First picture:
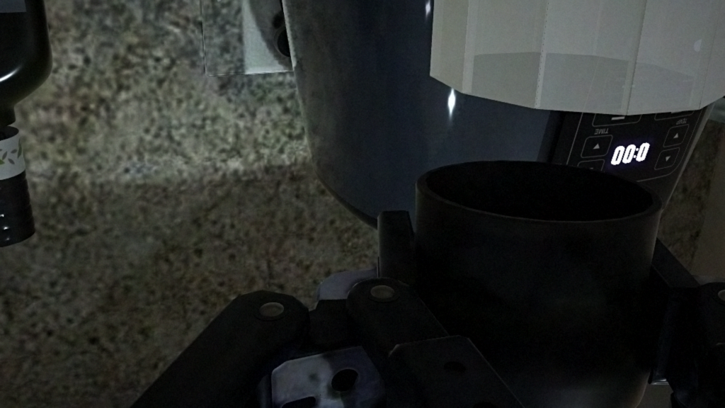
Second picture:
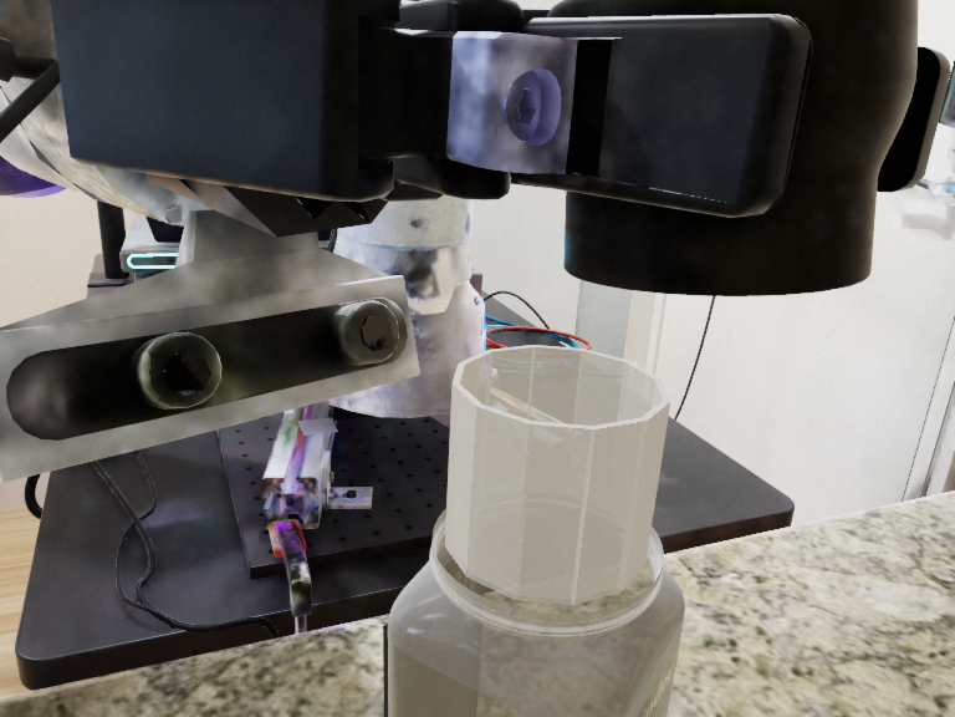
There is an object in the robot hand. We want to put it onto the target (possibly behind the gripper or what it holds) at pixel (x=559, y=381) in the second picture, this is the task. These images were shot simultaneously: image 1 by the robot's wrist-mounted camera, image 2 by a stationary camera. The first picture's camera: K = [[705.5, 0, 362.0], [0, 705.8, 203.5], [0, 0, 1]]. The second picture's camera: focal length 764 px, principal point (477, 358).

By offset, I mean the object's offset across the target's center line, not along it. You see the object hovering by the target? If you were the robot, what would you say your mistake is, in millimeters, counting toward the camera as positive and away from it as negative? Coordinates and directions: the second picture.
+10.8 mm
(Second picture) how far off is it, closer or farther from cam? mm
closer, 10.8 mm
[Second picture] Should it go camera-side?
No.
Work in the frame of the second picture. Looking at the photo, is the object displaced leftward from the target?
No
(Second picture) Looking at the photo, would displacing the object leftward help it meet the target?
Yes
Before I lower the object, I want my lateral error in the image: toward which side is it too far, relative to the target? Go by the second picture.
The right.
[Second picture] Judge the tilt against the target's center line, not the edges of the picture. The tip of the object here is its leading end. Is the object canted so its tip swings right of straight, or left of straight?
Right
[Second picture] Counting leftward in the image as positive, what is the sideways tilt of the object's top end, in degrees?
5°
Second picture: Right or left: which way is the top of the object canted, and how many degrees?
Left, 5 degrees
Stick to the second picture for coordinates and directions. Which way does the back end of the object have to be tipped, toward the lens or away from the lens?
Toward the lens
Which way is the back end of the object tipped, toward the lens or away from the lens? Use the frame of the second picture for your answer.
Away from the lens
